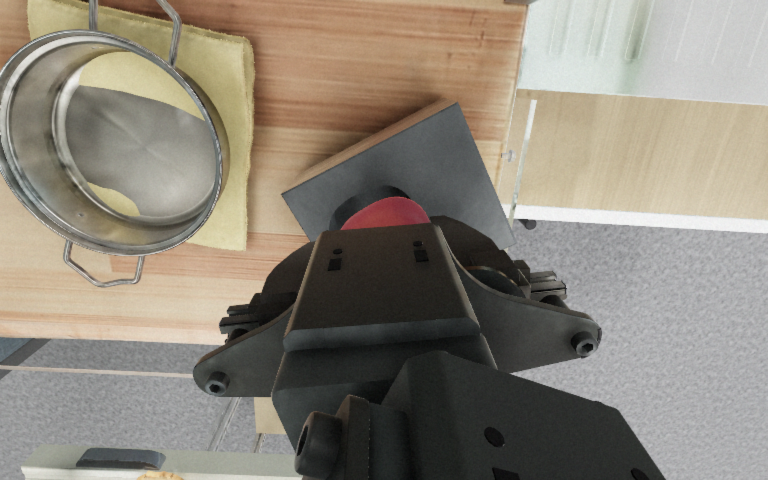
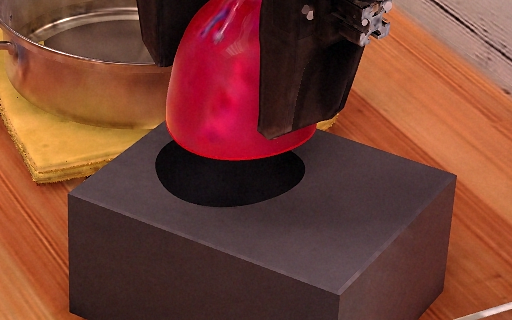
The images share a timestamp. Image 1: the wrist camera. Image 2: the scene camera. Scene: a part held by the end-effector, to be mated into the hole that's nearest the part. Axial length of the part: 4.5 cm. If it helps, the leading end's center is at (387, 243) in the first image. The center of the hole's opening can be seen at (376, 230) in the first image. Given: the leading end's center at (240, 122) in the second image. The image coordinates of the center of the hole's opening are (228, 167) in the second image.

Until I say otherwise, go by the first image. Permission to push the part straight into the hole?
Not yet. Move the part 5.0 mm left. Then slide it straight in.
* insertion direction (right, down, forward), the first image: [-0.01, -0.37, 0.93]
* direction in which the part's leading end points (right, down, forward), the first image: [-0.01, -0.37, 0.93]
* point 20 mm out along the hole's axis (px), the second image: (231, 107)
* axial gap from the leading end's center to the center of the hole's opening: 17.6 mm
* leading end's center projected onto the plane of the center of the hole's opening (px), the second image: (238, 175)
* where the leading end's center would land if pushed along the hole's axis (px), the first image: (387, 229)
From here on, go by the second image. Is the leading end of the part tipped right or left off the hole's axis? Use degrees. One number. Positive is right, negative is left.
0
